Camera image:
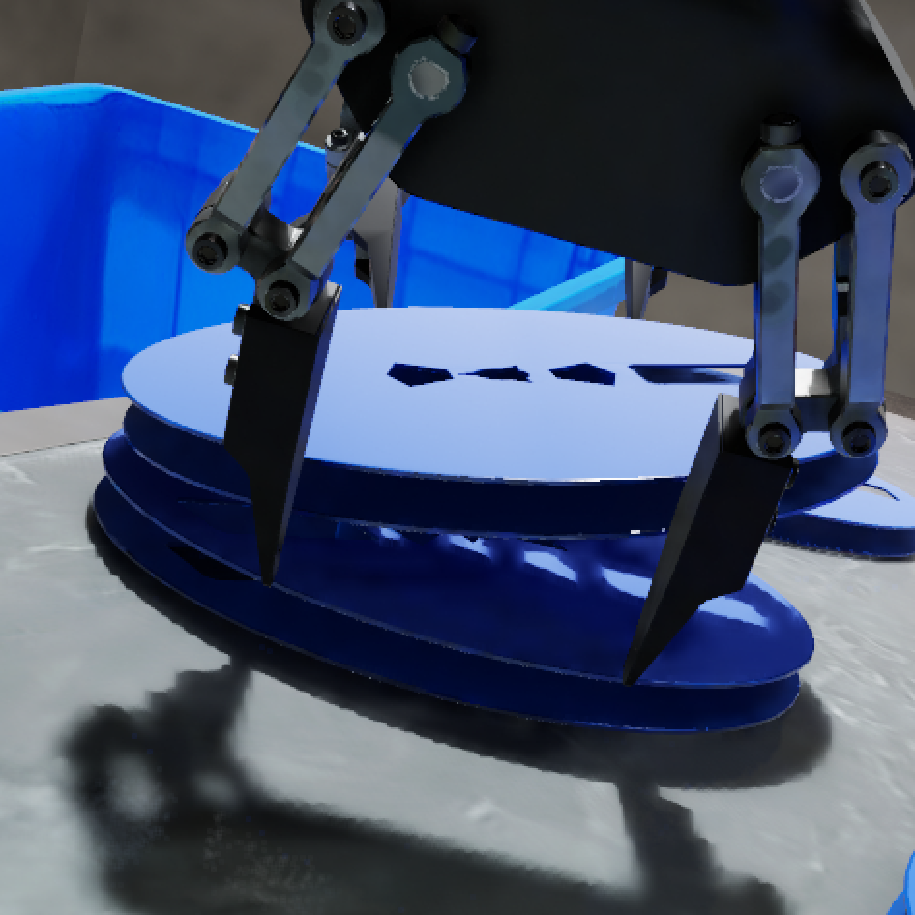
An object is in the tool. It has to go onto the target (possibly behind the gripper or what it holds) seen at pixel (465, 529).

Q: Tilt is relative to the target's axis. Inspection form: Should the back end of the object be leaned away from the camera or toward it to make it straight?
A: The back end should be leaned 4.4° away from the camera.
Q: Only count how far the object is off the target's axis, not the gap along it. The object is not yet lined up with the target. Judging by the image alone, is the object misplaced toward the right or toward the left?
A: Toward the right
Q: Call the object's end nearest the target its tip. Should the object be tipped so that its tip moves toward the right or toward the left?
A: Its tip should move toward the left.
